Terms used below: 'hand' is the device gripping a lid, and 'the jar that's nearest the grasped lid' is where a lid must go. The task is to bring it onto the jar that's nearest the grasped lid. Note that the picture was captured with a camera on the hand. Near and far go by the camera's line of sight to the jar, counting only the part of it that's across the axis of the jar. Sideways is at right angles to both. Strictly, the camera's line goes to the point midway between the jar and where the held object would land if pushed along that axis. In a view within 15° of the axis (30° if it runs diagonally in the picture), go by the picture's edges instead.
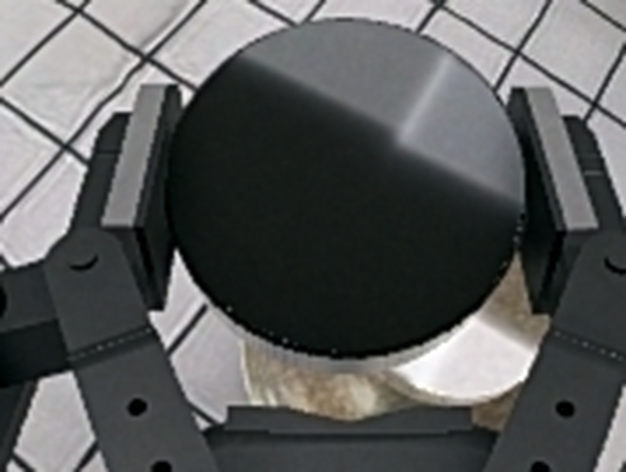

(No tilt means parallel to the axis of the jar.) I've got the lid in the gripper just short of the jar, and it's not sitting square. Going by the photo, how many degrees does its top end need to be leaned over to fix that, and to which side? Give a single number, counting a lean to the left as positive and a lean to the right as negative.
-4°

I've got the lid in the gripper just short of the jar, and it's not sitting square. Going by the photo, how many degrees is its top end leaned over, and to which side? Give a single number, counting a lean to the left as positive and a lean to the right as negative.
4°

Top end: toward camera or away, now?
toward

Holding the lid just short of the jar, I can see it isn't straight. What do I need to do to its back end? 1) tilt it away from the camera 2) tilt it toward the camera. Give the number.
1

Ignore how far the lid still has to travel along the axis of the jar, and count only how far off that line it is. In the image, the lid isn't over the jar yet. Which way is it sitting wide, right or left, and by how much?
Left, 29 mm
